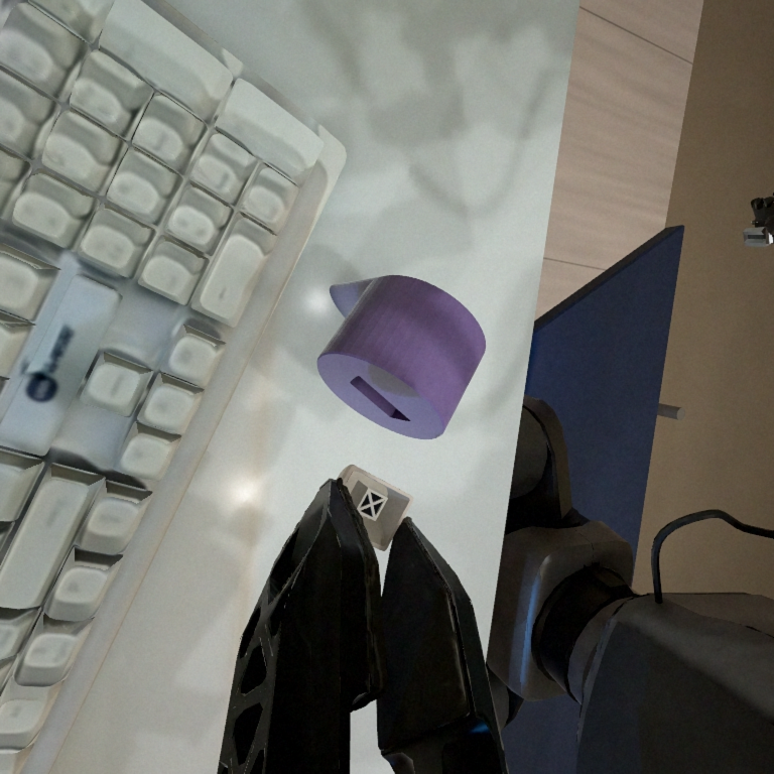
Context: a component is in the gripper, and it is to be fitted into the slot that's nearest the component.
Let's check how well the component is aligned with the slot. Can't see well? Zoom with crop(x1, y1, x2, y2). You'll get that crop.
crop(310, 340, 510, 540)
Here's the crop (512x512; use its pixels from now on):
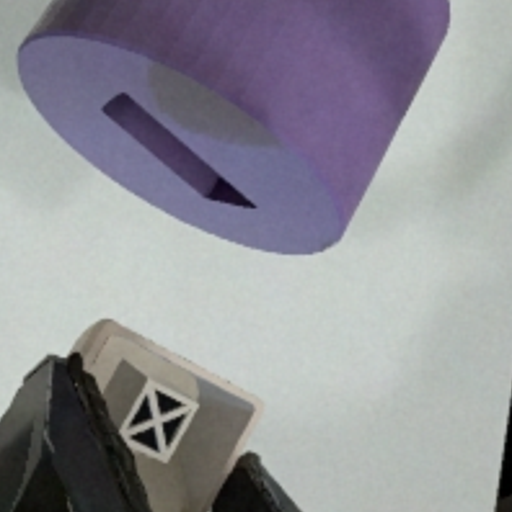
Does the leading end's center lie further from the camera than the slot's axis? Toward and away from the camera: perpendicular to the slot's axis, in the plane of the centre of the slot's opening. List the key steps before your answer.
Leading end at [174, 351], slot at [173, 154]
Gap along the axis ≈ 23.3 mm
Pushed straight in, it lands at [267, 185]
Its miss has a component of 19.5 px nearer to the camera
Scale that way ≈ 2.86 px/mm
Offset = 19.5 / 2.86 = 6.8 mm
Answer: no
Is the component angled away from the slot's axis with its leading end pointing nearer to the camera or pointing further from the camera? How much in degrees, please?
nearer, 14°
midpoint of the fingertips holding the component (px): [150, 417]
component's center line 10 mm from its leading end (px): [131, 430]
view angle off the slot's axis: 70°
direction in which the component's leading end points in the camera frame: [0.48, -0.86, 0.14]
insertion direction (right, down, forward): [0.48, -0.79, 0.38]
